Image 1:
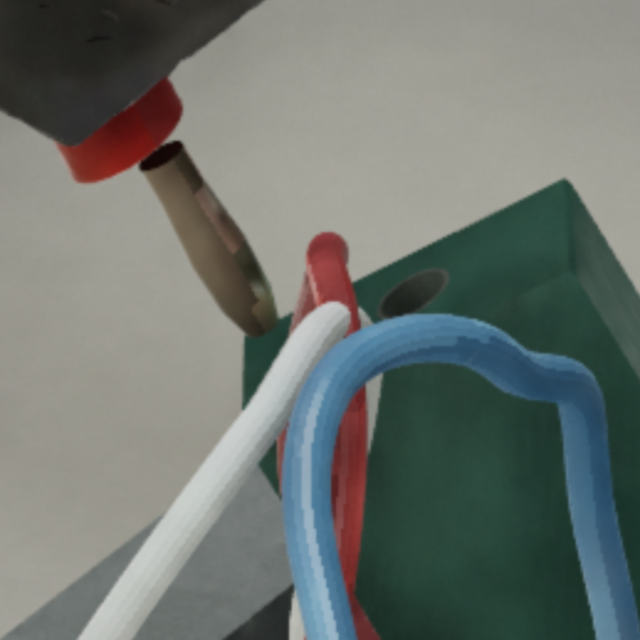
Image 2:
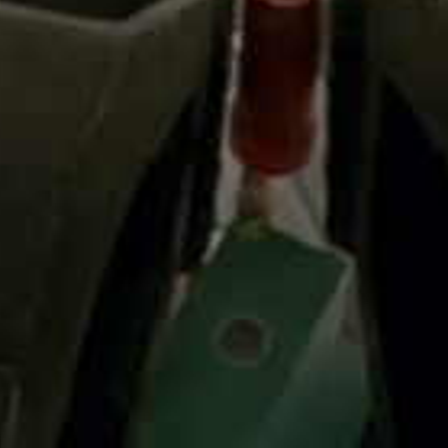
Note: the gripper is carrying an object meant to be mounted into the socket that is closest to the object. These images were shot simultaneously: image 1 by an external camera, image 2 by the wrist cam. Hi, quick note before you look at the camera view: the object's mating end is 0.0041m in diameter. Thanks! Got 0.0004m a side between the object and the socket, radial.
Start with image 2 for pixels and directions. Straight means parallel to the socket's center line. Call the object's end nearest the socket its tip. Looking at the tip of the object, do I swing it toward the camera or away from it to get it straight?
Toward
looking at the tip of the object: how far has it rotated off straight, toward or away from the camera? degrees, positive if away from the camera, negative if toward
+3°
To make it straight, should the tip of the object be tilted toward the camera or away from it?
The tip should be tilted 3° toward the camera.
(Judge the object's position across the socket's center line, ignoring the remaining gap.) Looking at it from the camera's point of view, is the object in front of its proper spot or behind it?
behind
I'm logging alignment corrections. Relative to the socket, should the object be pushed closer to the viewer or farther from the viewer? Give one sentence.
It should be pushed closer to the viewer.
